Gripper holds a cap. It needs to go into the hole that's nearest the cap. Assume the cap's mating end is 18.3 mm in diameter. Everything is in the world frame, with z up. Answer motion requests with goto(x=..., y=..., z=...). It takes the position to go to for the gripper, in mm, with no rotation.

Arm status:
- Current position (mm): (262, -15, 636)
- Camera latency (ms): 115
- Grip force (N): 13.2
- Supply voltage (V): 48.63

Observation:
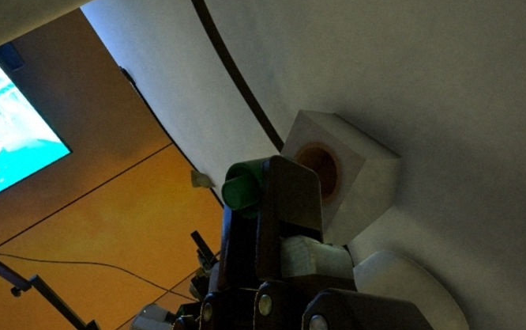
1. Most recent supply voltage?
48.63 V
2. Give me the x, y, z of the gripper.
(262, -15, 636)
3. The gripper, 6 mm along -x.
goto(x=256, y=-15, z=636)
